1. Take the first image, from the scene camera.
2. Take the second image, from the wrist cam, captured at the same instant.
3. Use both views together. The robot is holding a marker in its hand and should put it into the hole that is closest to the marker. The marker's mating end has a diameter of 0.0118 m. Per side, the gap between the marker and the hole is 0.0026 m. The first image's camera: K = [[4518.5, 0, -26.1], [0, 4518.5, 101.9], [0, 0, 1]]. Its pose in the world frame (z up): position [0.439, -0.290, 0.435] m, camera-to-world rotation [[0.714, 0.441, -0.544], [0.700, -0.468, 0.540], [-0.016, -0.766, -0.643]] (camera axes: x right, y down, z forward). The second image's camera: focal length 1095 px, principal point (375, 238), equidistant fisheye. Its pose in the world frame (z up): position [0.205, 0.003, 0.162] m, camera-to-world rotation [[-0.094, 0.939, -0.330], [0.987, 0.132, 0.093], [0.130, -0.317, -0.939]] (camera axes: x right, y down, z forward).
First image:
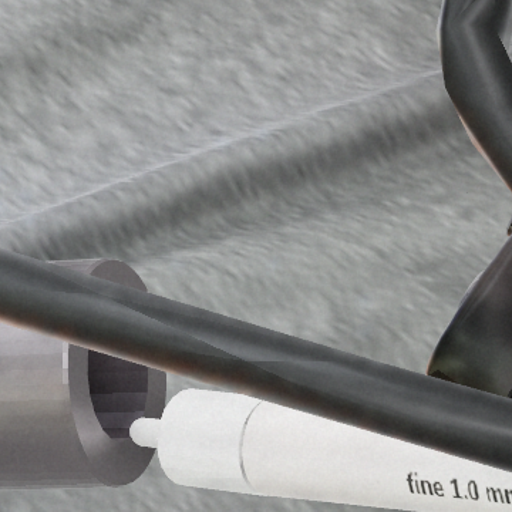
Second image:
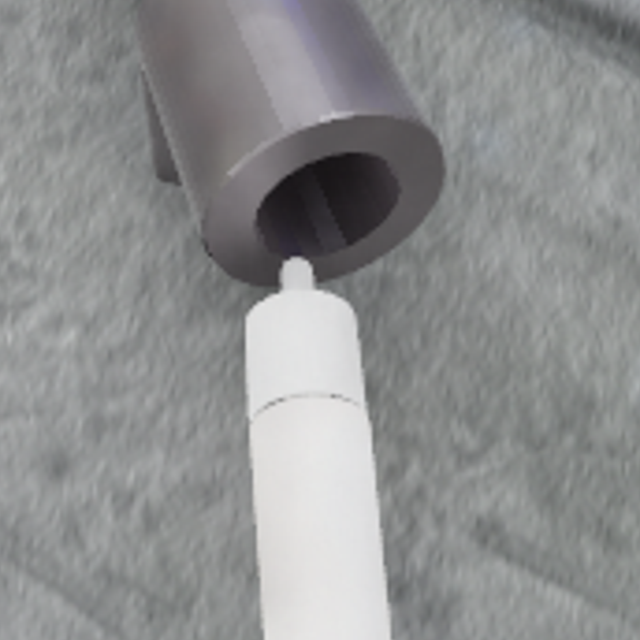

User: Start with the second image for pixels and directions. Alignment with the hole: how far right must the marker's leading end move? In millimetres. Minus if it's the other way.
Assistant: +5.7
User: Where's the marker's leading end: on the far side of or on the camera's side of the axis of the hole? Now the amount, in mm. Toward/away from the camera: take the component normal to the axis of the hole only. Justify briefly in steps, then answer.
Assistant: The second image: leading end at (296, 261), hole at (328, 207)
The first image: leading end at (132, 430), hole at (118, 372)
Let g be the gap along the axis, d the offset away from the second image's camera, and s the offset to the right in the second image
s ≈ -5.7 mm
In the second image it looks 3.9 mm out along the axis: 0.81 g + 0.59 d + 0.02 s = 3.9
In the first image it looks 7.2 mm across the axis (down is positive): 0.62 d - 0.79 s = 7.2
Solving: g = 1.8 mm, d = 4.4 mm
Answer: 4.4 mm to the far side
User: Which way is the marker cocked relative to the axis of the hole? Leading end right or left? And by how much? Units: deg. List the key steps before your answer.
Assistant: Leading end at (296, 261)
30 mm back along its center line: (315, 500)
If it were straight, that would be at (394, 492)
The difference has a component of 73.6 px left
At about 10.24 px/mm, that's 73.6 / 10.24 = 7.2 mm
Its tail end leans asin(7.2 / 30) = 14° that way, so its leading end points right
Answer: 14 degrees right
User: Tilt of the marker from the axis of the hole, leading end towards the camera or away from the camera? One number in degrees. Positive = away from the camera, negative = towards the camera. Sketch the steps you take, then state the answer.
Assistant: If it were straight, the marker would be seen about 56° from end-on
It's seen about 50° from end-on
Its tail end leans 56 - 50 = 6° towards the camera, so its leading end points away from the camera
Answer: +6
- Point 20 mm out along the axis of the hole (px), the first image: (266, 366)
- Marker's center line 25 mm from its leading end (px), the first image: (293, 449)
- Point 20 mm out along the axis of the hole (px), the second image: (395, 355)
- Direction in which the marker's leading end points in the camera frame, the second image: [-0.10, -0.76, 0.65]
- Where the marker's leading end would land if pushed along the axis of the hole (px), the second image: (291, 249)
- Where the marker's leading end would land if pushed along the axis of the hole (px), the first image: (120, 430)
